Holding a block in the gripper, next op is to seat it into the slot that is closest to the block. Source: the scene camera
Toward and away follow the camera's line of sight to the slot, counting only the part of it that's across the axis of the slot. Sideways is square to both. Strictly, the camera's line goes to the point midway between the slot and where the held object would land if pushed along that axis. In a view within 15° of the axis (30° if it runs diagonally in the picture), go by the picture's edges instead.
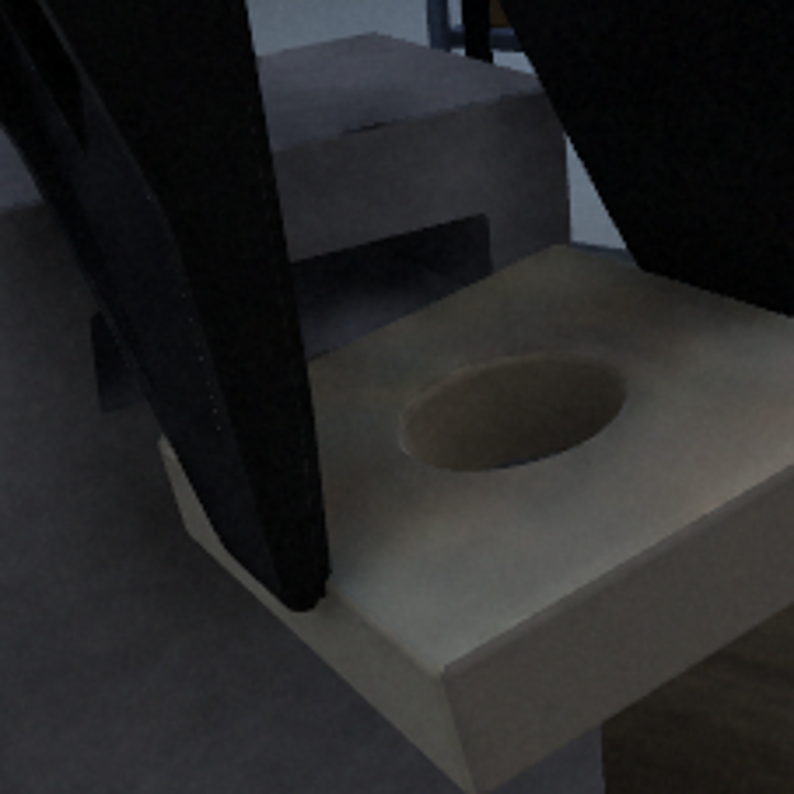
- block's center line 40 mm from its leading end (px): (672, 541)
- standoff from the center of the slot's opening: 14.2 mm

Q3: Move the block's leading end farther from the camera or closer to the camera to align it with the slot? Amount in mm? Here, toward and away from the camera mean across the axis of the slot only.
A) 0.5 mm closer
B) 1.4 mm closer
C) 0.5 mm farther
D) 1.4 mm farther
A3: B

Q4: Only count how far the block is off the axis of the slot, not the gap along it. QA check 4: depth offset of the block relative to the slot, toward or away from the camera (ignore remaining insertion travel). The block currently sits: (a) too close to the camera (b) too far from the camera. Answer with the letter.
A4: b

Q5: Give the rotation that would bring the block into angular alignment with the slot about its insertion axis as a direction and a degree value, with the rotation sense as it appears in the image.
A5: clockwise 10 deg

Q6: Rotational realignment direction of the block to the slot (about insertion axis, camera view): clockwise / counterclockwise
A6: clockwise
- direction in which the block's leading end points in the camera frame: [-0.40, -0.08, 0.91]
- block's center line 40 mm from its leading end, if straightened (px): (683, 578)
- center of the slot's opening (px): (304, 308)
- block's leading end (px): (379, 378)

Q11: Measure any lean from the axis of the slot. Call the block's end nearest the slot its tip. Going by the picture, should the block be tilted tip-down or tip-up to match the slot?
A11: tip-up

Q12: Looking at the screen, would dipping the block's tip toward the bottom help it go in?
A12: No
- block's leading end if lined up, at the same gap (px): (378, 354)
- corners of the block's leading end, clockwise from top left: (150, 434), (557, 239), (581, 328), (183, 531)
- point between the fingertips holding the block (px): (531, 490)

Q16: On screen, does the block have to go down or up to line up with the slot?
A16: Up

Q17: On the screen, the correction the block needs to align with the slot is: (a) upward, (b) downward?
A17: (a) upward

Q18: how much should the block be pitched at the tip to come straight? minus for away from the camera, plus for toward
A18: +3°

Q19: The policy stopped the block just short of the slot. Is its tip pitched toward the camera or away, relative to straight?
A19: Its tip is pitched away from the camera.

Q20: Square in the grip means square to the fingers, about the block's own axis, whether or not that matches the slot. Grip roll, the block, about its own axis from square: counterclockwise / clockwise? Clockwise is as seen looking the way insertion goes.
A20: counterclockwise
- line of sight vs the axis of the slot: 33°
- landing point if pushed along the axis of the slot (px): (305, 329)
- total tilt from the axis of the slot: 4°
